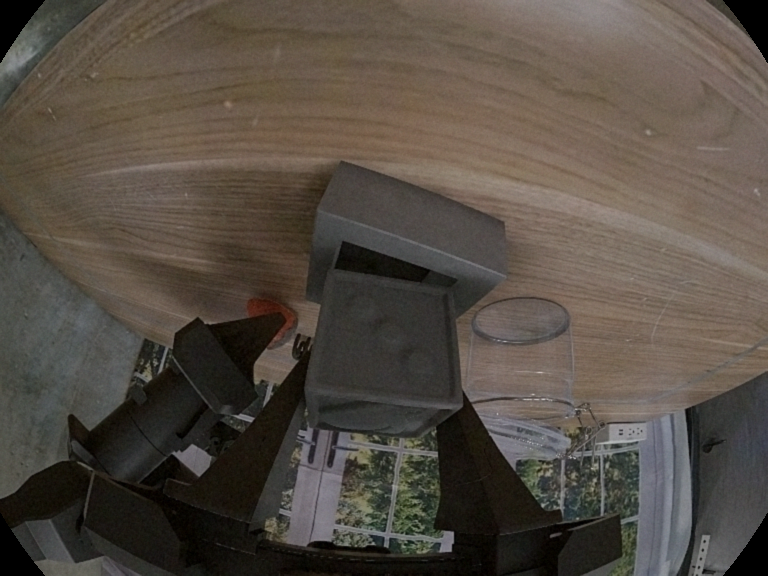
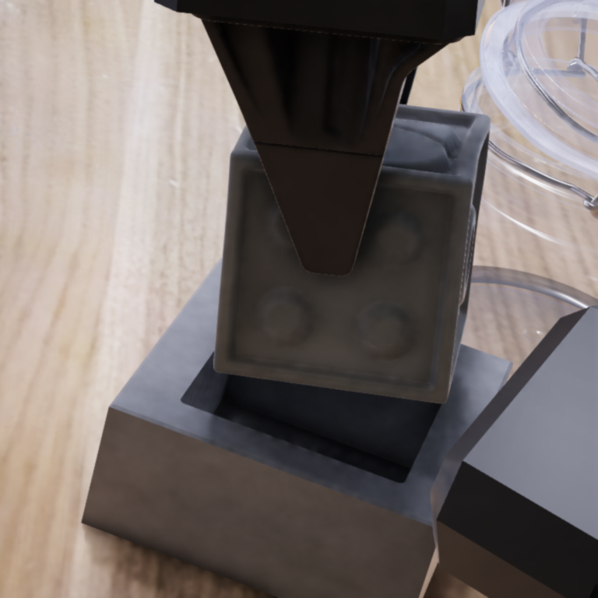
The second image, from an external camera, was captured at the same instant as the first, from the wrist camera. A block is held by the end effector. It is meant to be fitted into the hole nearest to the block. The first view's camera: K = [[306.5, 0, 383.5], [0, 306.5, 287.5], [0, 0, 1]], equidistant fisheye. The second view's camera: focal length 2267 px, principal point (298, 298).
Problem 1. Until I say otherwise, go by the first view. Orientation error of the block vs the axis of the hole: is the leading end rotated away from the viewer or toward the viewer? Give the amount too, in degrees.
Away, 10°
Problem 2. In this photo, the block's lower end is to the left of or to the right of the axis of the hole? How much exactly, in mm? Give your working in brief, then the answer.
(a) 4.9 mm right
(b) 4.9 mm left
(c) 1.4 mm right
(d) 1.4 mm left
Leading end at (380, 313), hole at (383, 289)
Gap along the axis ≈ 12.1 mm
Pushed straight in, it lands at (385, 292)
Its miss has a component of 2.7 px to the right
Scale that way ≈ 1.97 px/mm
Offset = 2.7 / 1.97 = 1.4 mm
So: c
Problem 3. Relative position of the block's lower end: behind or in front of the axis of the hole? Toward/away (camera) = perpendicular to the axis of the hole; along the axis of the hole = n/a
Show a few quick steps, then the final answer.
The first view: leading end at (380, 313), hole at (383, 289)
The second view: leading end at (344, 346), hole at (322, 388)
Let g be the gap along the axis, d the offset away from the first view's camera, and s the offset to the right in the first view
s ≈ 1.4 mm
In the first view it looks 11.6 mm out along the axis: 0.86 g + 0.51 d = 11.6
In the second view it looks 2.3 mm across the axis (right is positive): 1.0 d - 0.04 s = 2.3
Solving: g = 12.1 mm, d = 2.4 mm
So: Behind
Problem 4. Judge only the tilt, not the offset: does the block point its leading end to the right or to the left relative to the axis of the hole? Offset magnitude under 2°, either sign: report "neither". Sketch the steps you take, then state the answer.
Leading end at (380, 313)
50 mm back along its center line: (374, 411)
If it were straight, that would be at (358, 413)
The difference has a component of 15.2 px to the right
At about 2.38 px/mm, that's 15.2 / 2.38 = 6.4 mm
Its tail end leans asin(6.4 / 50) = 7° that way, so its leading end points to the left
So: Left
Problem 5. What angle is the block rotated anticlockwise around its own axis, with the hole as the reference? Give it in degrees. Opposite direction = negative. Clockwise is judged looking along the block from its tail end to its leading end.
+6
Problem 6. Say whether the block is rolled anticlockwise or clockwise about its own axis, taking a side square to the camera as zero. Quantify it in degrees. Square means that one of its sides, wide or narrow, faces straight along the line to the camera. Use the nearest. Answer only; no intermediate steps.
Clockwise, 8°
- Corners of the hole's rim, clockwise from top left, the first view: (338, 239), (458, 279), (414, 324), (324, 297)
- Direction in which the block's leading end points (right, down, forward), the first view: [0.04, -0.76, 0.65]
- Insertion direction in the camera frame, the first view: [0.19, -0.84, 0.52]
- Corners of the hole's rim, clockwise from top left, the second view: (248, 301), (455, 376), (403, 484), (178, 401)
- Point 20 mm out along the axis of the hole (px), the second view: (342, 319)
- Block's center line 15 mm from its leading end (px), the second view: (350, 288)
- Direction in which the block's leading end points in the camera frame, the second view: [-0.09, 0.93, 0.36]
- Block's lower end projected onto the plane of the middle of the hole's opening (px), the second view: (332, 388)
